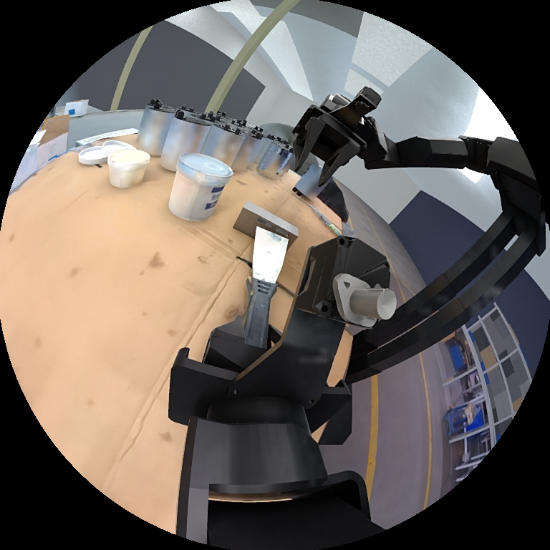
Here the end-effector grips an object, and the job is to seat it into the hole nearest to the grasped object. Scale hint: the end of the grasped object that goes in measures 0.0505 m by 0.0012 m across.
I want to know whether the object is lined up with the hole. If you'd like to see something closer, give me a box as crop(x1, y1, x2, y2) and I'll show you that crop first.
crop(180, 200, 340, 360)
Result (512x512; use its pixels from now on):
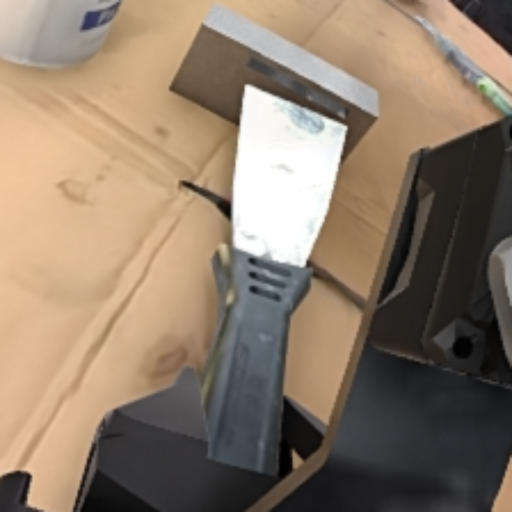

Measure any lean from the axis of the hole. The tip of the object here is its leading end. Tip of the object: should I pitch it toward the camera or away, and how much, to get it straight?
Away, 5°

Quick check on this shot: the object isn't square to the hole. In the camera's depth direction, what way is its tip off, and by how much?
Toward the camera, 5°

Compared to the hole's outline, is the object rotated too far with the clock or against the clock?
against

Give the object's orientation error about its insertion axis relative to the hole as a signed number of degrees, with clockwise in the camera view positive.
-6°

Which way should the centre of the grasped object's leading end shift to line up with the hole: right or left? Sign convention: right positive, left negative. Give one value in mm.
-0.4

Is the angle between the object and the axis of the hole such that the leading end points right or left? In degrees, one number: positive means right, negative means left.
+1
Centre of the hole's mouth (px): (299, 88)
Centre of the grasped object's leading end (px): (296, 105)
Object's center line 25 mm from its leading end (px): (290, 139)
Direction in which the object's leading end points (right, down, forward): [0.11, -0.74, 0.67]
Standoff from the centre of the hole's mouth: 17.8 mm
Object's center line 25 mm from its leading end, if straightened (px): (291, 135)
